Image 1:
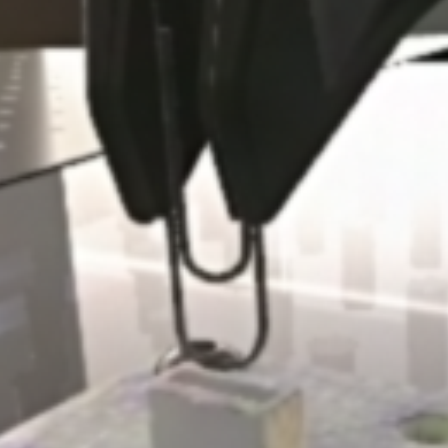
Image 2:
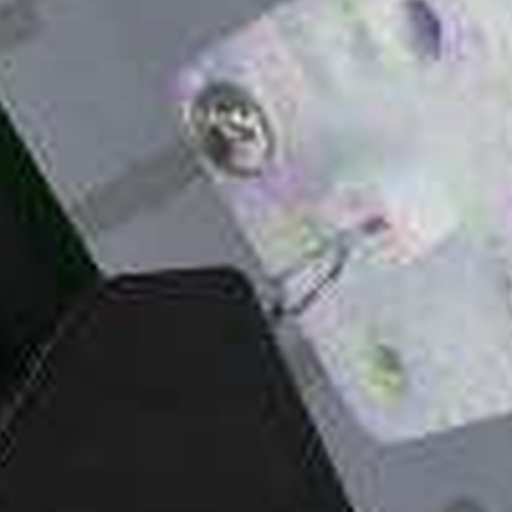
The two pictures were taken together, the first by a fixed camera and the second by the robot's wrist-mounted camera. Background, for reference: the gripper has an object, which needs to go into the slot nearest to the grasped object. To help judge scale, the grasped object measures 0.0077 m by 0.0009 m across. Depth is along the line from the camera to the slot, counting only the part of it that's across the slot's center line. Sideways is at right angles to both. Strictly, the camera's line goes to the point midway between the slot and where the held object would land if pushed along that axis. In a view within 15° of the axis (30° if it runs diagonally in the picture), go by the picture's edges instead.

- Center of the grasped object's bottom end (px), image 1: (224, 372)
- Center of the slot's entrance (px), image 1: (221, 385)
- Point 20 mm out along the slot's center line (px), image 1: (204, 144)
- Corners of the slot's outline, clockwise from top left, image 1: (166, 379), (183, 369), (278, 392), (262, 402)
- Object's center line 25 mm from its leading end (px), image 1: (201, 63)
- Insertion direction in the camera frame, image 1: [0.11, 0.93, 0.35]
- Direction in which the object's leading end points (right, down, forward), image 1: [0.11, 0.93, 0.35]
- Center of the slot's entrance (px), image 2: (349, 241)
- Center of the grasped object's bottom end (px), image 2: (347, 253)
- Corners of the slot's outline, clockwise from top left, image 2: (307, 245), (379, 212), (394, 237), (321, 269)
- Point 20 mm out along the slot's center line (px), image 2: (176, 362)
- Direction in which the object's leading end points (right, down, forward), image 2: [0.61, -0.37, 0.70]
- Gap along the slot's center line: 0.9 mm
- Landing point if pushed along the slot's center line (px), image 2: (354, 248)
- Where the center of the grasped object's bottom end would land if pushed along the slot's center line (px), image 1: (225, 382)

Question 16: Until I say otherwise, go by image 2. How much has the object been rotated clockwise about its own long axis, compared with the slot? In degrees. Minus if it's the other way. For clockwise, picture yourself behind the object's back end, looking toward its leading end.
-30.5

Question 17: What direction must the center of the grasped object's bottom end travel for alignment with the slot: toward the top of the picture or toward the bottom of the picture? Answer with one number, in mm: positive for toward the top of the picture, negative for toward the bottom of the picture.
+0.7

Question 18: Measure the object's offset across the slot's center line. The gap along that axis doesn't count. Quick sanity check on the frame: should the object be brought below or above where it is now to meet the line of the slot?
Above

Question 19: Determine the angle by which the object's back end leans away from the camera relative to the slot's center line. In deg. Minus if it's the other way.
-0.4

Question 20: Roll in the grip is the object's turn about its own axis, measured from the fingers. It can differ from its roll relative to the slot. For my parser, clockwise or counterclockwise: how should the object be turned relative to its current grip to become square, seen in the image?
clockwise

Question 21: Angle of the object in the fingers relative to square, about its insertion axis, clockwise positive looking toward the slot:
-16.5°
